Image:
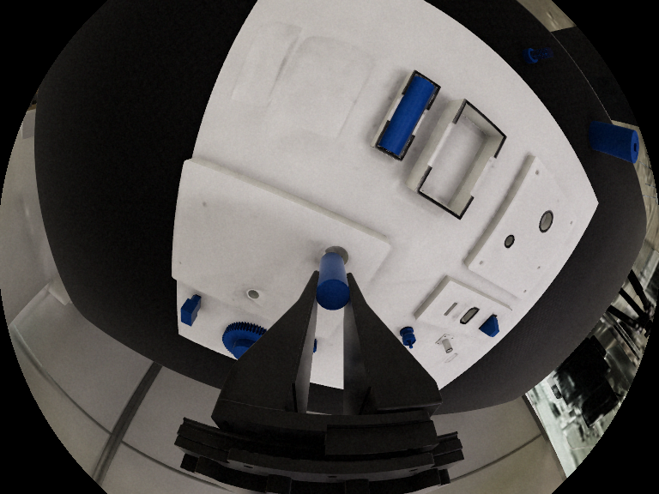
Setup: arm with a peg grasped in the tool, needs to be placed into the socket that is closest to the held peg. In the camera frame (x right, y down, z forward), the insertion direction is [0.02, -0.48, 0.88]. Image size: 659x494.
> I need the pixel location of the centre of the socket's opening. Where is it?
(335, 257)
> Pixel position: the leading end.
(331, 263)
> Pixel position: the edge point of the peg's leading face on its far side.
(331, 275)
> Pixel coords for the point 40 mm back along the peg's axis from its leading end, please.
(332, 287)
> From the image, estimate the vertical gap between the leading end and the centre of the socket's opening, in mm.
4 mm
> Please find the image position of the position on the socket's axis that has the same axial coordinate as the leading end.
(335, 260)
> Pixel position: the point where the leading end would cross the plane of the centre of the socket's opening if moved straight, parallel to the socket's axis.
(331, 260)
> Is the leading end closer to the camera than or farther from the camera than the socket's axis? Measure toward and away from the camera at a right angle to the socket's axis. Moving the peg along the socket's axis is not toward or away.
farther
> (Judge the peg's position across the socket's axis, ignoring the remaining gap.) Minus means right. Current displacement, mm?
2 mm
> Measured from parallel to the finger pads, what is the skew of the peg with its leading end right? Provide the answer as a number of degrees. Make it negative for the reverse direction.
-1
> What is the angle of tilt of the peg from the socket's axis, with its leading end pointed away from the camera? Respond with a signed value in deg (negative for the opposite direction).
+15
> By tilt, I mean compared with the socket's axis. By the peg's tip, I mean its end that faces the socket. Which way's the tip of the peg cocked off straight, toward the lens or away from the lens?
Away
